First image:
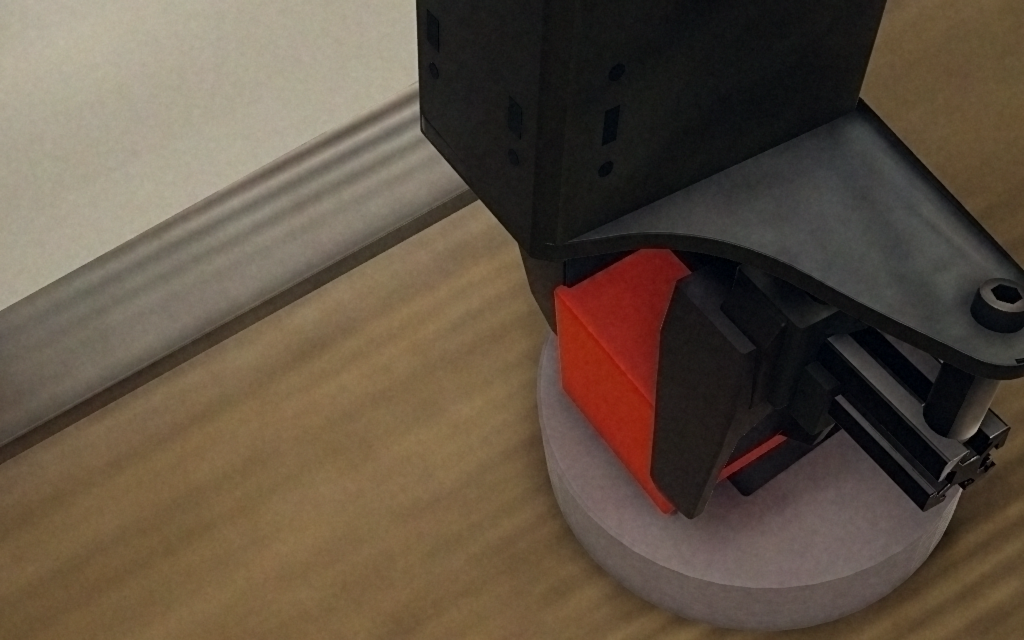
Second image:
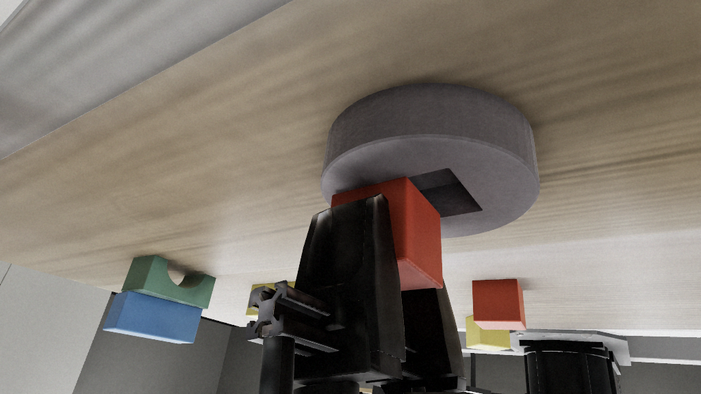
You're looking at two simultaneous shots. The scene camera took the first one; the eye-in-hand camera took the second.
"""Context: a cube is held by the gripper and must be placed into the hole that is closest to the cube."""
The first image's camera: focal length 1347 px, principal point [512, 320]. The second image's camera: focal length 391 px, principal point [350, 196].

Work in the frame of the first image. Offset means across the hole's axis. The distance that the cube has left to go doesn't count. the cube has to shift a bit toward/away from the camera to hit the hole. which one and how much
away, 6 mm

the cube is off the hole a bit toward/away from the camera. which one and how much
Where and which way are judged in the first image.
toward, 6 mm

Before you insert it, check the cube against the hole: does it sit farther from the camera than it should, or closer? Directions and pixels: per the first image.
Closer

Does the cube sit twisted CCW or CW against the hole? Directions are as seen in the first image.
It sits twisted 2° CW.

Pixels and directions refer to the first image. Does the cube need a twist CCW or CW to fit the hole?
It needs a 2° twist CCW.

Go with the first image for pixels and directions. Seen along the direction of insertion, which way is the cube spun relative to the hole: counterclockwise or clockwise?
It's spun clockwise.

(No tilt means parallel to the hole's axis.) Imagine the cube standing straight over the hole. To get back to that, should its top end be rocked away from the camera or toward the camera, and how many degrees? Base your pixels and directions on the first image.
Toward the camera, 2 degrees.

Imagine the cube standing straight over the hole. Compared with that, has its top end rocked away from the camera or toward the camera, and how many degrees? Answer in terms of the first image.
Away from the camera, 2 degrees.

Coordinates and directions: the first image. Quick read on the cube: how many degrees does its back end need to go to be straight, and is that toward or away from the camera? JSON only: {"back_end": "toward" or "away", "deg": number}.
{"back_end": "toward", "deg": 2}

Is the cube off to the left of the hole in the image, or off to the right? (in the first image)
It's off to the left.

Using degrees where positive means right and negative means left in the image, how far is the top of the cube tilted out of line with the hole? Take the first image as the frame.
2°
